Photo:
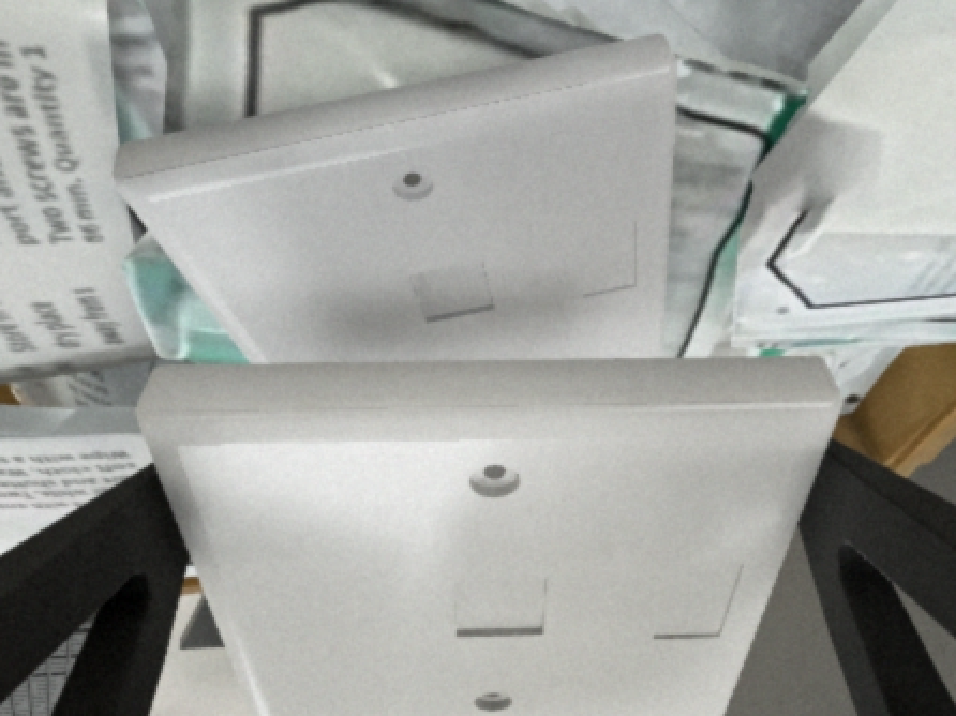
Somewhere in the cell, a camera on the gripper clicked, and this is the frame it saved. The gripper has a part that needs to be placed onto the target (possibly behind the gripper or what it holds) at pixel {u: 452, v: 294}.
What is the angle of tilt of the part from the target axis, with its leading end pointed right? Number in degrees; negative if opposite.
7

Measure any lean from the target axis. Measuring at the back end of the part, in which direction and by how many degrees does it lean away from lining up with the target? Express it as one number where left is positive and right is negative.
+7°

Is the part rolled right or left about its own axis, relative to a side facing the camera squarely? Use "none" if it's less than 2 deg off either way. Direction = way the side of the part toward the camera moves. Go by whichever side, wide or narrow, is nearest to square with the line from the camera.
none

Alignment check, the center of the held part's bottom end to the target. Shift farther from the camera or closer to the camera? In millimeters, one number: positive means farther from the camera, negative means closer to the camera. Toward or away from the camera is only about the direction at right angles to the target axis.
-8.2

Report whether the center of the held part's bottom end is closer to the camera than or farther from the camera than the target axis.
Farther

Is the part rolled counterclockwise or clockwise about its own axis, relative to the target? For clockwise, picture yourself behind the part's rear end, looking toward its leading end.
Clockwise

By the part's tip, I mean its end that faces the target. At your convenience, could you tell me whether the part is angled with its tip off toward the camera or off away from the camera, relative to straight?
Away

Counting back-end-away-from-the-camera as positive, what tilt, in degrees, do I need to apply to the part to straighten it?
15 degrees
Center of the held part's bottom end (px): (492, 555)
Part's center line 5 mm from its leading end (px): (493, 584)
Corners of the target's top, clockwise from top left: (123, 192), (678, 73), (664, 359), (308, 435)
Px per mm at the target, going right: 5.2
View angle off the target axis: 54 deg
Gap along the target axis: 47.4 mm
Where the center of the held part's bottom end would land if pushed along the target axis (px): (456, 318)
